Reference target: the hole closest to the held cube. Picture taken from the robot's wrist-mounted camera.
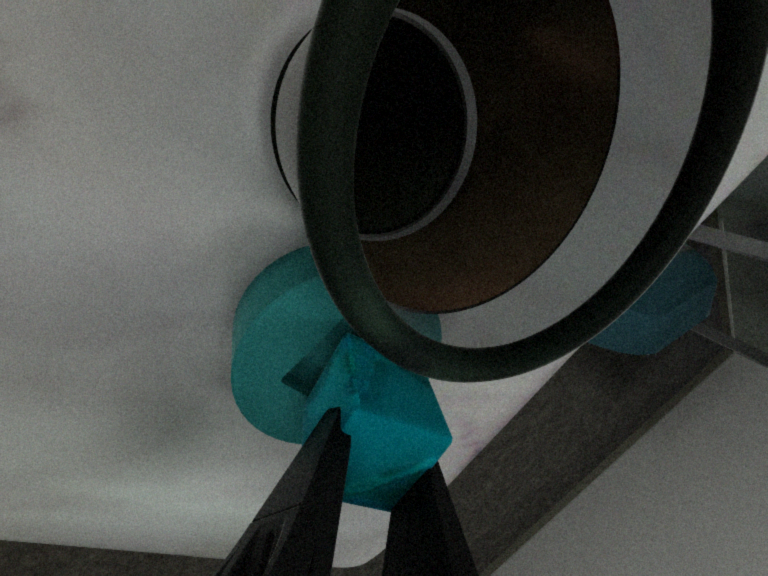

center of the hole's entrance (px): (348, 367)
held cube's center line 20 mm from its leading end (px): (370, 418)
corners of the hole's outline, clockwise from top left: (276, 379), (353, 308), (410, 357), (344, 417)
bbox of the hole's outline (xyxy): [276, 308, 410, 417]
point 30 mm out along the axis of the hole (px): (370, 419)
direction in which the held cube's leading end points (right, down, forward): [-0.20, -0.39, 0.90]
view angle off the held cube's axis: 40 deg
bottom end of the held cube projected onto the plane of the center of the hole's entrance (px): (356, 370)

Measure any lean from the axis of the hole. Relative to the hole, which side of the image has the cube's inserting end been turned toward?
Right

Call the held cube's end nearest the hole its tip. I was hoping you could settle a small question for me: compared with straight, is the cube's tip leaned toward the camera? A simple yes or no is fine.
No

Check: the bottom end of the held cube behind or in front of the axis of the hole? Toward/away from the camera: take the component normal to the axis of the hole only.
behind

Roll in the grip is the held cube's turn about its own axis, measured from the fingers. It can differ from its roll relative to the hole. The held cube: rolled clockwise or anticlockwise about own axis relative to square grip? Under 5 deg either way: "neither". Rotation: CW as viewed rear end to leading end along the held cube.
anticlockwise

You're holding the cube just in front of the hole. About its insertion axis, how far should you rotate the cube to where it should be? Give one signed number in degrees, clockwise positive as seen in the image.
+18°

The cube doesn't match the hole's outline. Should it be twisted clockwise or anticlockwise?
clockwise
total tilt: 10 deg
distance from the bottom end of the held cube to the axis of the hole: 4.5 mm
